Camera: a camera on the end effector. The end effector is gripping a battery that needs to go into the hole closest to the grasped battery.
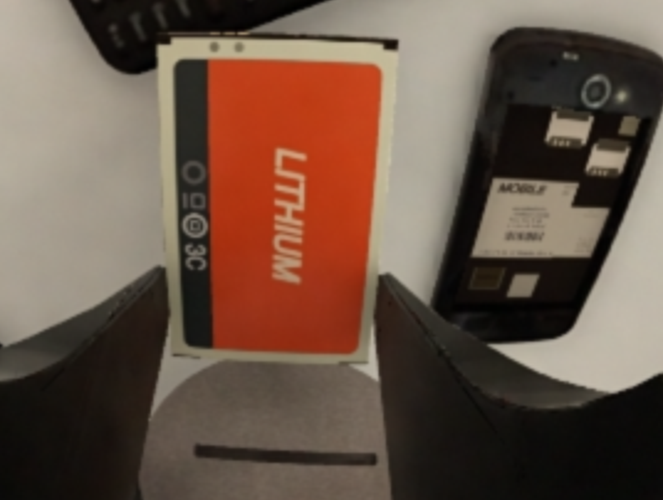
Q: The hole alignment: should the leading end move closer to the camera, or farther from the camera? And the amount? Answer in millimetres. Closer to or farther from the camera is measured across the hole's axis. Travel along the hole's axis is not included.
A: Closer, 14.2 mm
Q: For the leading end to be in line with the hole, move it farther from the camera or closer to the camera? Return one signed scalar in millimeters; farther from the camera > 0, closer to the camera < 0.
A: -14.2
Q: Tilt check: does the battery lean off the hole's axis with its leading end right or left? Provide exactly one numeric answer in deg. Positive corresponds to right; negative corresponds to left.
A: 2
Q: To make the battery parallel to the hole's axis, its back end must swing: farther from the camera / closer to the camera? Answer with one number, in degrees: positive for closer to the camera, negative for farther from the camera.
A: 13
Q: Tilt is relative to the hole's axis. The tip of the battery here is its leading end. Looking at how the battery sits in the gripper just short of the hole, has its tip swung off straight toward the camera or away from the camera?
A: Its tip has swung 13° toward the camera.
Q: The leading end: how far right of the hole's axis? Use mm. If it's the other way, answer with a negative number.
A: -7.1
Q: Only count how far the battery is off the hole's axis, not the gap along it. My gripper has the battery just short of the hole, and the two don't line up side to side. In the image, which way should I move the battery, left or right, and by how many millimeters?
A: Right, 7.1 mm
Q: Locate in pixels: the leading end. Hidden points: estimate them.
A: (269, 357)
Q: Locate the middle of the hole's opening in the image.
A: (285, 457)
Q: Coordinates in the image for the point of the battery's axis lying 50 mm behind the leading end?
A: (273, 188)
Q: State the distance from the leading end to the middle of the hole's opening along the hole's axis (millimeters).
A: 29.6 mm
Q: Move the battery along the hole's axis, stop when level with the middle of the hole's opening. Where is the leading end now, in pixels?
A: (265, 417)
